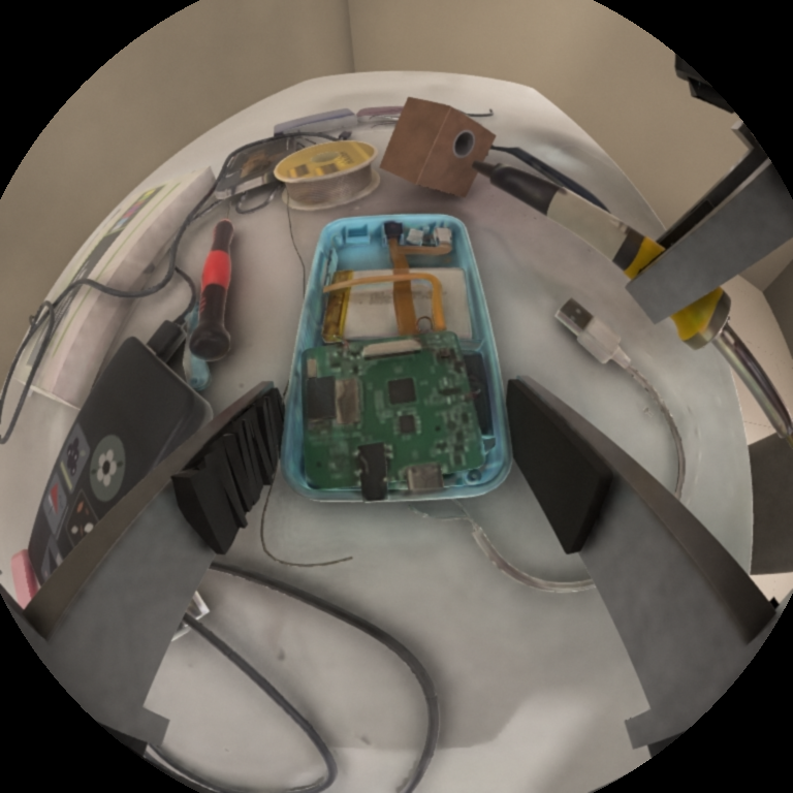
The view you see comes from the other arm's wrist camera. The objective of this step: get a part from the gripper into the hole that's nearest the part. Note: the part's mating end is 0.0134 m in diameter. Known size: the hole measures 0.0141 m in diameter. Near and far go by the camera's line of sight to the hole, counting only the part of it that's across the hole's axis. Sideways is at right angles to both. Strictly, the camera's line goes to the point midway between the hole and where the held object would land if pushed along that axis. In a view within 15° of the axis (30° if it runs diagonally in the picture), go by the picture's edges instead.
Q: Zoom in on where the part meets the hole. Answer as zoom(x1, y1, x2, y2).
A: zoom(420, 90, 570, 240)
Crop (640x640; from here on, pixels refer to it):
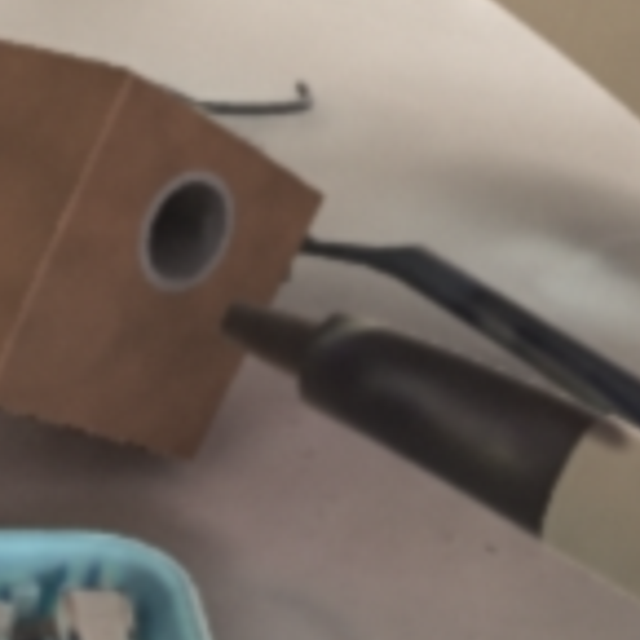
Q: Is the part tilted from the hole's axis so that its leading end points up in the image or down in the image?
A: down
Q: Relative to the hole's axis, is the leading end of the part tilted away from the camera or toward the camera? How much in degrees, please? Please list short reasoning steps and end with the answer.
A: If it were straight, the part would be seen about 56° from end-on
It's seen about 61° from end-on
Its back end leans 61 - 56 = 5° away from the camera, so its leading end points toward the camera
So: 5 deg toward
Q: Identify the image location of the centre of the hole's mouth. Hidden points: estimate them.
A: (188, 231)
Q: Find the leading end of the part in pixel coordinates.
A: (234, 321)
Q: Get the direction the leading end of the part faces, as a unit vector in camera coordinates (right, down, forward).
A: [-0.71, -0.63, 0.31]
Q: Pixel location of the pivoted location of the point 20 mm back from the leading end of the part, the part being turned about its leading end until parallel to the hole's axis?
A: (371, 387)
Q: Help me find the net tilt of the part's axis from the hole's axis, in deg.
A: 6
